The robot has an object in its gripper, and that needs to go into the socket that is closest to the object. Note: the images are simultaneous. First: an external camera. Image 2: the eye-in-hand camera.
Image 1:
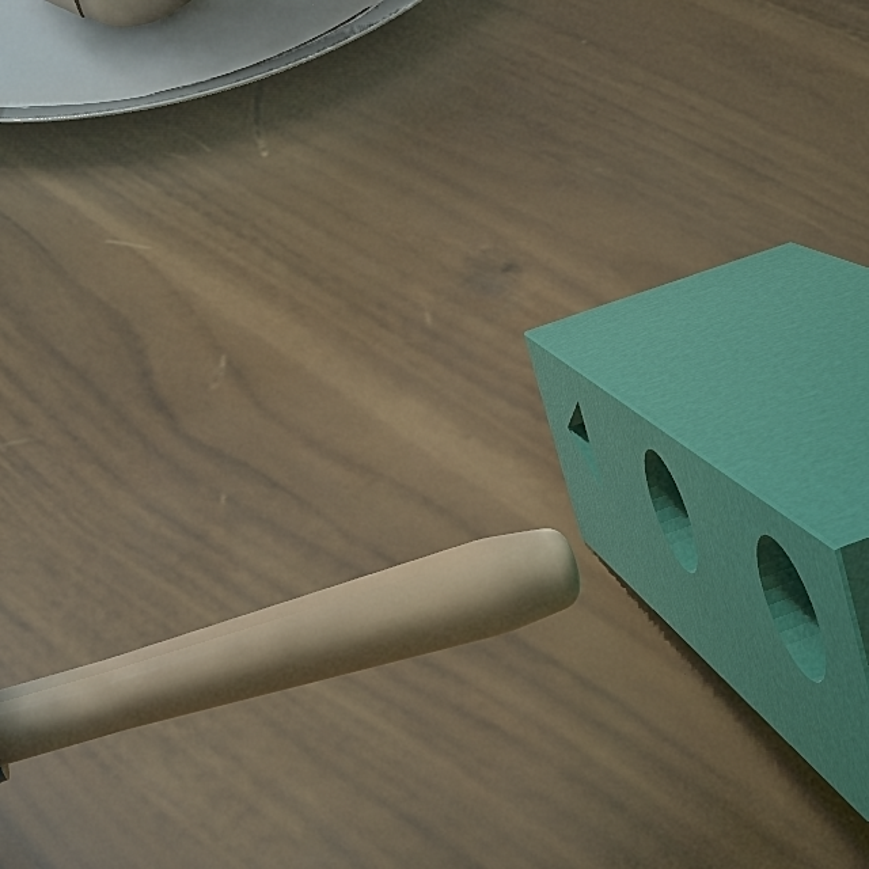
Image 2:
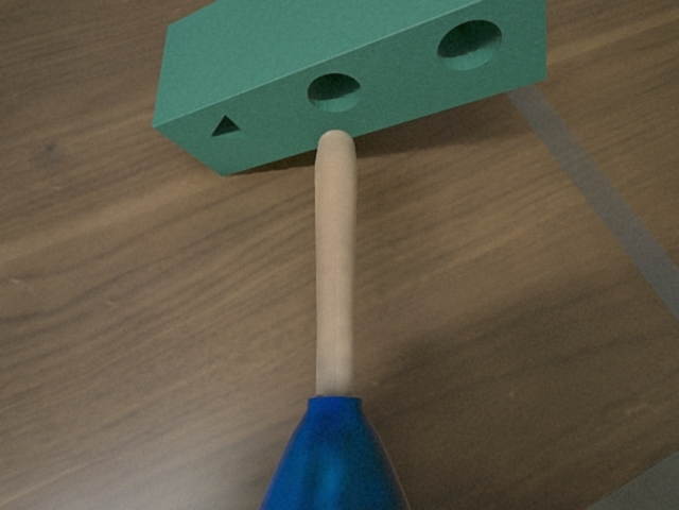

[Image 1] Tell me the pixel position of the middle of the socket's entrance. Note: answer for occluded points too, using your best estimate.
x=670, y=511
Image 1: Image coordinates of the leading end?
x=572, y=563
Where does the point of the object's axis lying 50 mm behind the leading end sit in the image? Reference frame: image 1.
x=291, y=645
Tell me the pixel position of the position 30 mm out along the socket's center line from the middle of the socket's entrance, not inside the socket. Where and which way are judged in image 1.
x=507, y=568
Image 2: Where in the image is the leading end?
x=336, y=137
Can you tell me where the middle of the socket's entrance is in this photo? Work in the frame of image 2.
x=334, y=93
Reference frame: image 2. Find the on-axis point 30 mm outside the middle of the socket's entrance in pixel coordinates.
x=336, y=156
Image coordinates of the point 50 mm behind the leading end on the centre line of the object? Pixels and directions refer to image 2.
x=335, y=250
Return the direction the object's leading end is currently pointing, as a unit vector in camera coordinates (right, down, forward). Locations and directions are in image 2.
[0.00, -0.91, 0.40]
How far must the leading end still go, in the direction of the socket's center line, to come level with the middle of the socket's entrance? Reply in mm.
18.7 mm
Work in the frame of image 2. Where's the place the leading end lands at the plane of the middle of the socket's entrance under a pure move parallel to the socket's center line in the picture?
x=335, y=100
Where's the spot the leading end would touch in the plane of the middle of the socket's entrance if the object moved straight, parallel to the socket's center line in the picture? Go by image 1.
x=672, y=527
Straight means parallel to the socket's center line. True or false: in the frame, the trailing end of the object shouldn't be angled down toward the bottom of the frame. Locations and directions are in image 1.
False
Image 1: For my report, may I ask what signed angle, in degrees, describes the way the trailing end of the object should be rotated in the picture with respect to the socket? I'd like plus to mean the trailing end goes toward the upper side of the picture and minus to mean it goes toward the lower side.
-3°
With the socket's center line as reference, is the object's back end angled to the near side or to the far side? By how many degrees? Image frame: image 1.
near side, 1°
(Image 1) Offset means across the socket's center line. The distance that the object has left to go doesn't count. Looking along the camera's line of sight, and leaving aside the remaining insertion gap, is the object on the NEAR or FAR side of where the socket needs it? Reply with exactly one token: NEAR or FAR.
FAR
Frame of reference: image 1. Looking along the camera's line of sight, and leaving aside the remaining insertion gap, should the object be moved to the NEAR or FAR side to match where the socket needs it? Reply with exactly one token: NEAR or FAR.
NEAR
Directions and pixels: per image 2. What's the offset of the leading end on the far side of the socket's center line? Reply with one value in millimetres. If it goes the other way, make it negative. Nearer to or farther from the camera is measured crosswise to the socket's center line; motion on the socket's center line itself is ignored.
3.9
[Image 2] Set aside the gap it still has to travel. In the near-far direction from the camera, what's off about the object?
It's too far from the camera.
